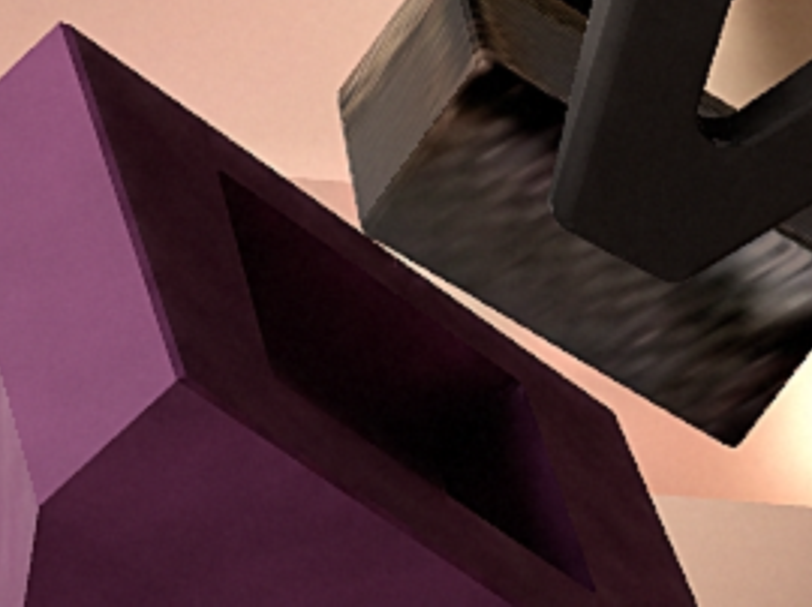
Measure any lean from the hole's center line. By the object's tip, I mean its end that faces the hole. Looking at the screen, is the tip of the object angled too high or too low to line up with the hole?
Too low

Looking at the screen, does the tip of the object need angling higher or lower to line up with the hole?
Higher

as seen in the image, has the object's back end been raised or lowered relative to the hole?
it's been raised.
